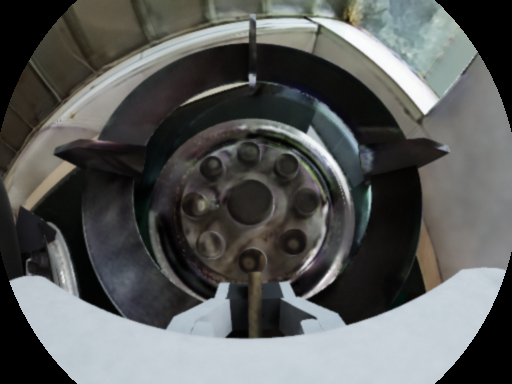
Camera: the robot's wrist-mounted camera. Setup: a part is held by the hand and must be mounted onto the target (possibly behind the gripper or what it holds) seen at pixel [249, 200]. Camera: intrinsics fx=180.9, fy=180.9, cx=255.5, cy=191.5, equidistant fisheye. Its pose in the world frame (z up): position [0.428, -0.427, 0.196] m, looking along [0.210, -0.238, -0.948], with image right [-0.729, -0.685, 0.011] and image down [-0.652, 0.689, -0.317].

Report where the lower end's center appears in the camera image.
(252, 181)

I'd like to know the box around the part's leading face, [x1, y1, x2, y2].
[126, 82, 377, 330]

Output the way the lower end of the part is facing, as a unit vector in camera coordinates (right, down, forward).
[-0.02, 0.28, 0.96]

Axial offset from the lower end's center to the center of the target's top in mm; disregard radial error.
Hard to tell at this size: probably 14 to 30 mm. A closer look would help.

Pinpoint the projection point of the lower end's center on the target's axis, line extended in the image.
(249, 192)

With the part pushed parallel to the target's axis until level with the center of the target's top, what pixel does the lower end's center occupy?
(252, 191)

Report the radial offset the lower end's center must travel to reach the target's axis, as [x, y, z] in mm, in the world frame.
[-3.9, 7.7, 0.0]

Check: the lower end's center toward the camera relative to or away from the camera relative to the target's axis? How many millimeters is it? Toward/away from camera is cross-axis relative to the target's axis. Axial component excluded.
Away, 8 mm

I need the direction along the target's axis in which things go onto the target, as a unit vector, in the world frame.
[0.00, 0.00, -1.00]

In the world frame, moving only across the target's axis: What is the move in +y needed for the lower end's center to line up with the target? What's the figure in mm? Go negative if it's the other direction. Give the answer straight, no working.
8

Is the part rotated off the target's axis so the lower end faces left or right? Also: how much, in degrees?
Left, 1°

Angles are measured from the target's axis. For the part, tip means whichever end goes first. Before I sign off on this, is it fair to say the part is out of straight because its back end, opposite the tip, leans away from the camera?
No
